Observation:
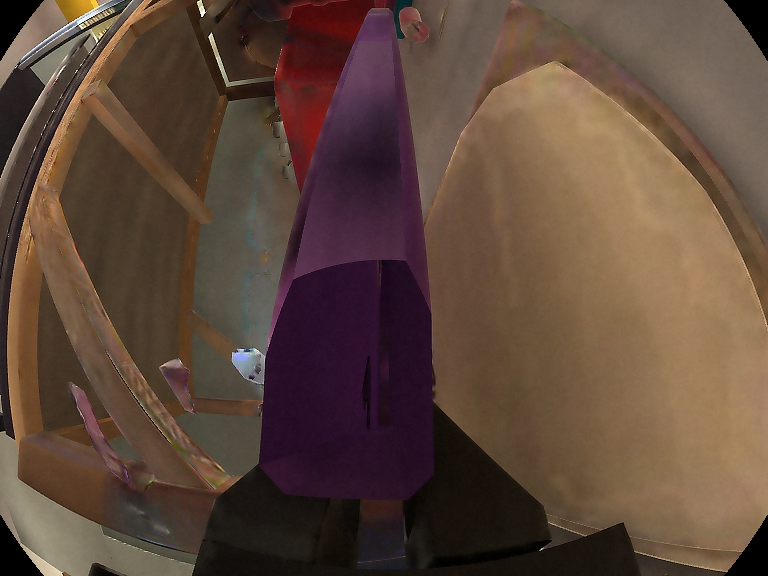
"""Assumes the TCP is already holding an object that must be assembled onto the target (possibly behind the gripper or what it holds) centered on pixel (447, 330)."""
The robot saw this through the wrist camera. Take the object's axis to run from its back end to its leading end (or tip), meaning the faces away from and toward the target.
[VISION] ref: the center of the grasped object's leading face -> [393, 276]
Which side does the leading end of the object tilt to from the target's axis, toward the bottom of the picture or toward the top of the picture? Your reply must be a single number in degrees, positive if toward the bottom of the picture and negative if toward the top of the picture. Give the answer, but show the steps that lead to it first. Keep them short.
Leading end at [393, 276]
10 mm back along its center line: [371, 276]
If it were straight, that would be at [371, 276]
The difference has a component of 0.6 px toward the top of the picture
At about 2.15 px/mm, that's 0.6 / 2.15 = 0.3 mm
Its back end leans asin(0.3 / 10) = 2° that way, so its leading end points toward the bottom of the picture
Answer: 2
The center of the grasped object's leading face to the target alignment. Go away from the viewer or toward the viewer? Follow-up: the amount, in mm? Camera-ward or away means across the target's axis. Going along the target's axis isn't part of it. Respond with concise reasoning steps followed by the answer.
Leading end at [393, 276], target at [447, 330]
Gap along the axis ≈ 19.4 mm
Pushed straight on, it lands at [433, 275]
Its miss has a component of 12.3 px away from the viewer
Scale that way ≈ 0.68 px/mm
Offset = 12.3 / 0.68 = 18.1 mm
Answer: toward, 18.1 mm
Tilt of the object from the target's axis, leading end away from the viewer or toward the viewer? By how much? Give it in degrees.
toward, 8°
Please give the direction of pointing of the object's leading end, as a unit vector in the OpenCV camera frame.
[1.00, 0.00, -0.01]
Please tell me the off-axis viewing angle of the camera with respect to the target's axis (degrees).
71°
